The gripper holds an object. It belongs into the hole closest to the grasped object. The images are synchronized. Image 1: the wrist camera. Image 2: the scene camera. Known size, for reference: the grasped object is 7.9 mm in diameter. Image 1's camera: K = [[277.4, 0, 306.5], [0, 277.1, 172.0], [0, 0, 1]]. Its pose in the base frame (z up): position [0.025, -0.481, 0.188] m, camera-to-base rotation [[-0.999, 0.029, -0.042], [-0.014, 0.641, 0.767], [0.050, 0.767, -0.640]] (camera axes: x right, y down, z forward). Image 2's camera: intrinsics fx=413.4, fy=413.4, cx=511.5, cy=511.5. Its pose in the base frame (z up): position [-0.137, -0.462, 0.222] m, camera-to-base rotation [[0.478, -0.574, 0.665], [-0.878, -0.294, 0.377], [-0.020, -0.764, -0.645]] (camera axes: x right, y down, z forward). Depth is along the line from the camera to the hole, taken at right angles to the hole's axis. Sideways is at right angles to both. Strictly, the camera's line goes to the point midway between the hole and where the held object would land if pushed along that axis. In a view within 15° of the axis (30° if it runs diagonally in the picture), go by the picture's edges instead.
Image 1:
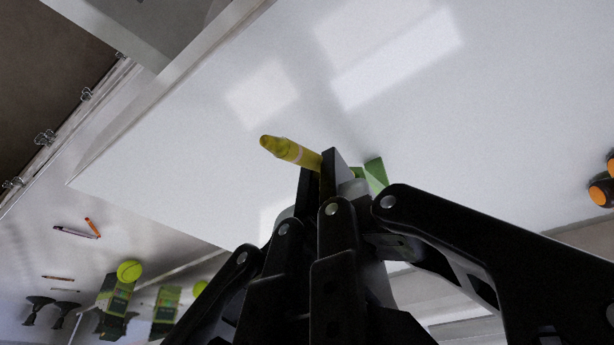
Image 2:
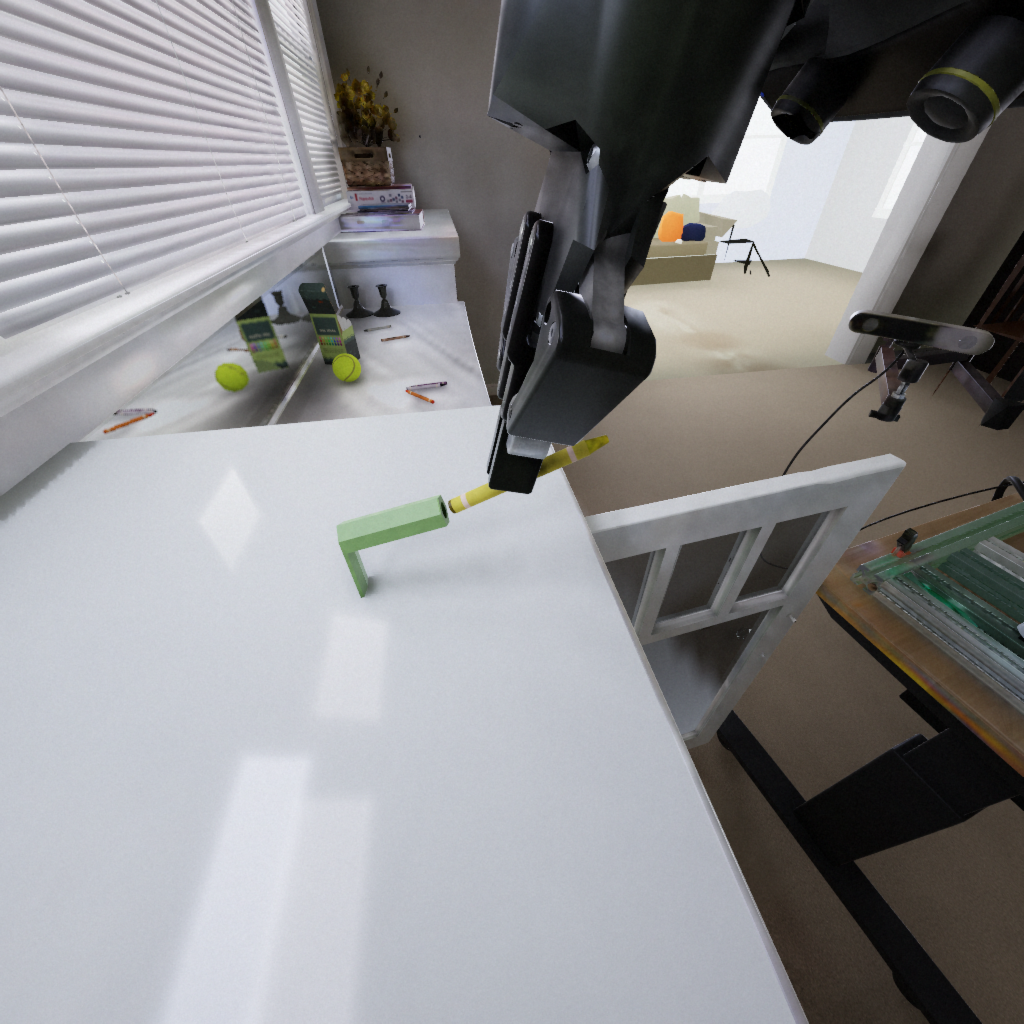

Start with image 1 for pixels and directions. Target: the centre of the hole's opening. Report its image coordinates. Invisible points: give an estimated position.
(352, 178)
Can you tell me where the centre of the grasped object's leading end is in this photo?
(349, 176)
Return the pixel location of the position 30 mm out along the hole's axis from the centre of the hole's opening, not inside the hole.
(328, 160)
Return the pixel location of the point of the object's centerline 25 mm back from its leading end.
(333, 170)
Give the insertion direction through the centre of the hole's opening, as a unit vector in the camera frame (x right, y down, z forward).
[0.55, 0.32, 0.77]
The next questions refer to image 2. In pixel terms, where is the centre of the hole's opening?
(443, 510)
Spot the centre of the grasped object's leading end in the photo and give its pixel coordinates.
(451, 507)
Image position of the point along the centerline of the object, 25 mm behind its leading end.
(494, 488)
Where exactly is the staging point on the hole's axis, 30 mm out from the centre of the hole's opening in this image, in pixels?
(499, 494)
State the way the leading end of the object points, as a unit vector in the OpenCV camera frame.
[-0.90, 0.38, 0.23]
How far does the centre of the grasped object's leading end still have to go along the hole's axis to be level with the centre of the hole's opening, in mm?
4.2 mm
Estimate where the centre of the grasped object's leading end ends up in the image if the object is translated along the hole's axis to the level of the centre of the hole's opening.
(443, 509)
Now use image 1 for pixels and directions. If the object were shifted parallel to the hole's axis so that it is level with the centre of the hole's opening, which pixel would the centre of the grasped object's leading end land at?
(352, 179)
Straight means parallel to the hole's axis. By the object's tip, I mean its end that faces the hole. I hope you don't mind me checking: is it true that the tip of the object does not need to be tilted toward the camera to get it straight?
No
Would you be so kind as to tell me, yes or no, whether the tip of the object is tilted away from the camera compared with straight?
Yes
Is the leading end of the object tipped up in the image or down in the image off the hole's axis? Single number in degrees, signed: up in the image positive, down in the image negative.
4.4
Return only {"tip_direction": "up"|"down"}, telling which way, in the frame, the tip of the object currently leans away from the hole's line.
{"tip_direction": "up"}
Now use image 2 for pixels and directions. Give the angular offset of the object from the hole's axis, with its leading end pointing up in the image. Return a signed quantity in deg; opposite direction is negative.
-7.9
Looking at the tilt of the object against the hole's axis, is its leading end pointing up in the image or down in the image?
Down
